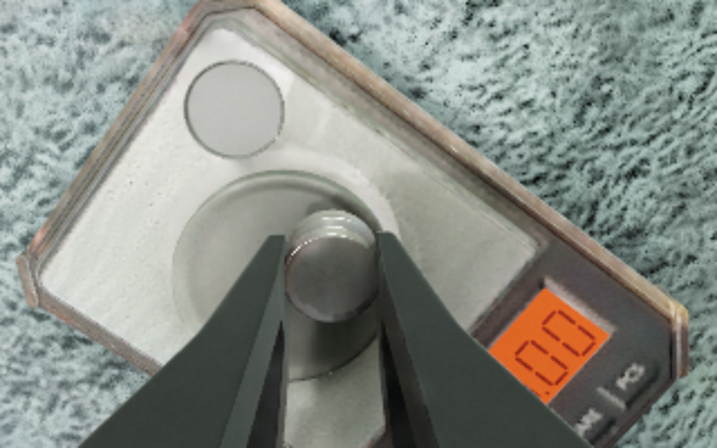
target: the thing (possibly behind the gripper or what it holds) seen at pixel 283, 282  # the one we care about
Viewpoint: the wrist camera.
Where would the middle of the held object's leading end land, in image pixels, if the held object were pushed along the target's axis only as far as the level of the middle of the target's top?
(332, 234)

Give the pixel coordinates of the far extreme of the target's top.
(272, 381)

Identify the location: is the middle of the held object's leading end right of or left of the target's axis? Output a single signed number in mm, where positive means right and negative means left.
8.7

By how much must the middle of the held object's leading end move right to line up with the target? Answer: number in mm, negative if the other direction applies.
-8.7

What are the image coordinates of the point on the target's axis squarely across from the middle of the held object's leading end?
(279, 302)

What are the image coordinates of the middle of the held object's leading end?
(331, 251)

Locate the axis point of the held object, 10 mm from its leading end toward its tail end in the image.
(331, 277)

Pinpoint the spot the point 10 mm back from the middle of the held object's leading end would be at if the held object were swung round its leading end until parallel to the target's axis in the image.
(331, 274)

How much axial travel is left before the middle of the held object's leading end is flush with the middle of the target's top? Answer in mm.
8.9 mm

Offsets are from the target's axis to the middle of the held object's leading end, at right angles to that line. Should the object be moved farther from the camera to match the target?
Yes

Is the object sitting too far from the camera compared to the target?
No

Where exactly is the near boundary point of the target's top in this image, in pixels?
(295, 174)

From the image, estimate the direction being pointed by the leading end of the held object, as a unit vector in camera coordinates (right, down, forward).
[-0.01, -0.28, 0.96]
